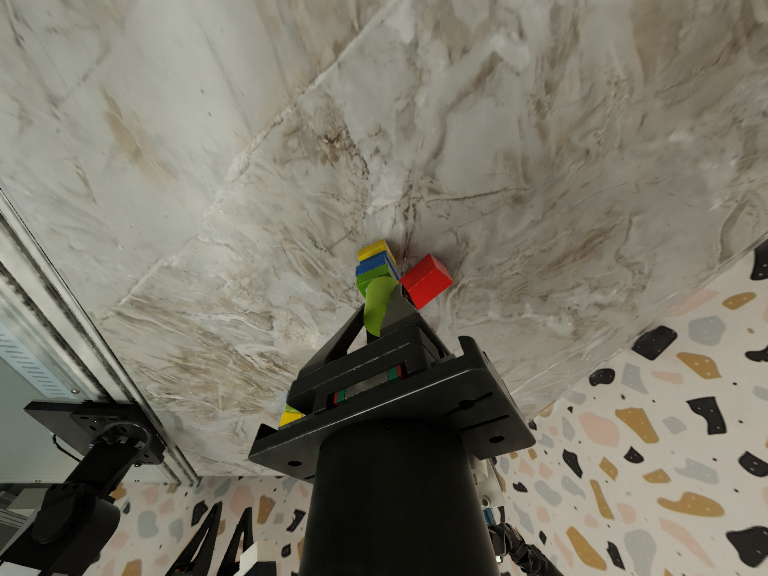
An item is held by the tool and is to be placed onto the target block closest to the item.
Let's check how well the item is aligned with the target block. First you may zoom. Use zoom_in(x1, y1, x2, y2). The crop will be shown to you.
zoom_in(320, 240, 430, 350)
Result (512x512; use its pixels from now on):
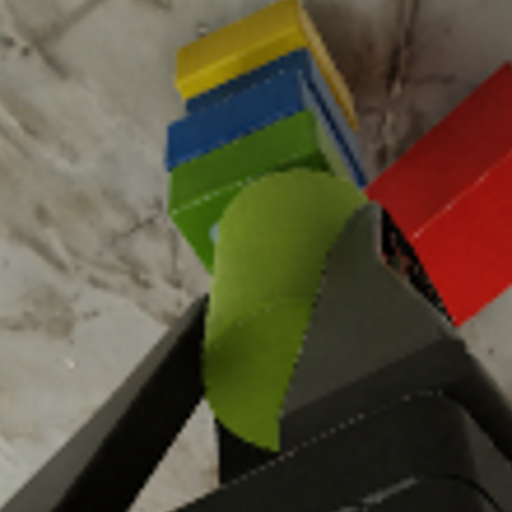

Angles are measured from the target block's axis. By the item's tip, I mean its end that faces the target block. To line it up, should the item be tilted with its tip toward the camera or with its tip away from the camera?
Tilt it 5° with its tip toward the camera.

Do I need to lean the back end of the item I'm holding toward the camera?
No.

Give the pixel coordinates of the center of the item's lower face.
(301, 239)

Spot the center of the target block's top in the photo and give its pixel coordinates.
(277, 240)

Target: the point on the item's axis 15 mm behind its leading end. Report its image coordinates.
(300, 290)

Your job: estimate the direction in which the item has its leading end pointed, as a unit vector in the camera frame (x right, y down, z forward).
[0.01, -0.53, 0.85]

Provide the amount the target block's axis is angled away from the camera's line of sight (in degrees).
38 deg

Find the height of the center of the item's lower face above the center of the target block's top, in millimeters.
3.0 mm

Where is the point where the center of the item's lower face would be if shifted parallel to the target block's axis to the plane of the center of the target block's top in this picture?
(300, 229)

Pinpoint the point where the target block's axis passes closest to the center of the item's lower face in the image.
(277, 251)
